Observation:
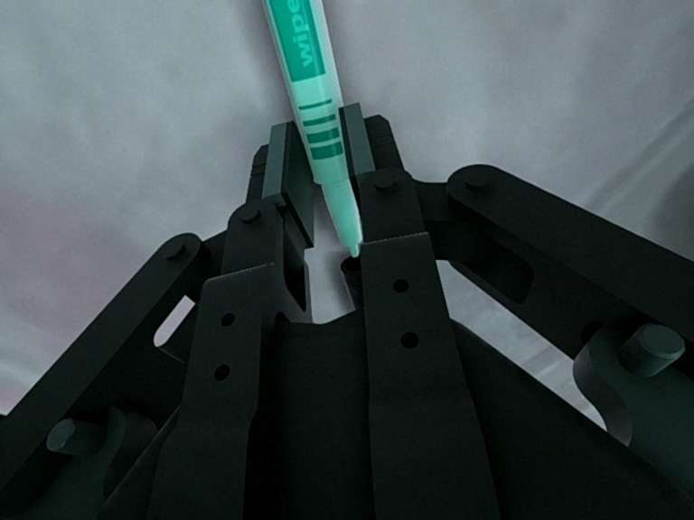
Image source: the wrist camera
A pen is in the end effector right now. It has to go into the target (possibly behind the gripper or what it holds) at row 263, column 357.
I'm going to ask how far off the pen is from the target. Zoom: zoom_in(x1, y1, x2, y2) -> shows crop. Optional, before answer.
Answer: zoom_in(300, 210, 410, 320)
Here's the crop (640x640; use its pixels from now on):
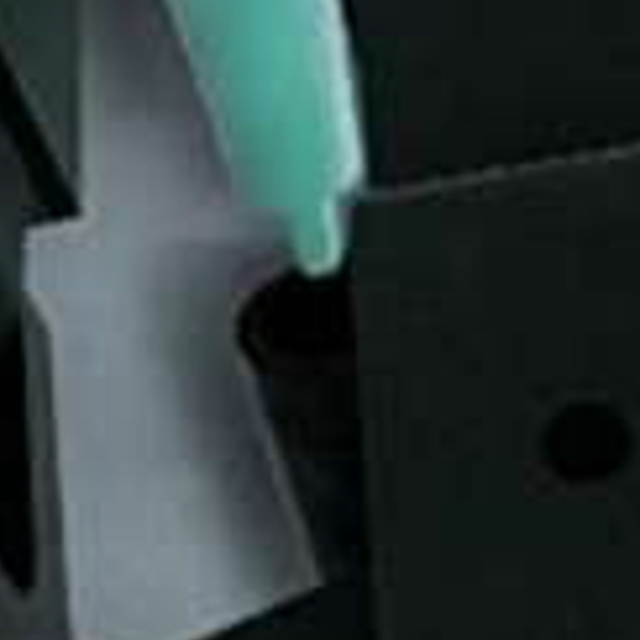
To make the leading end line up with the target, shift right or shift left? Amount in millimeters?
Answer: 0.3 mm right
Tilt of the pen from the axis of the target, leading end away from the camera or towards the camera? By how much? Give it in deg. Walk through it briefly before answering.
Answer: If it were straight, the pen would be seen about 58° from end-on
It's seen about 57° from end-on
Its rear end leans 58 - 57 = 1° towards the camera, so its leading end points away from the camera
So: 1° away
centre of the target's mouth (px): (335, 309)
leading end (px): (321, 268)
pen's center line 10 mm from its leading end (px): (293, 153)
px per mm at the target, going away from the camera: 7.3
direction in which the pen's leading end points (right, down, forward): [0.21, 0.81, 0.55]
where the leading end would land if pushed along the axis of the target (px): (335, 325)
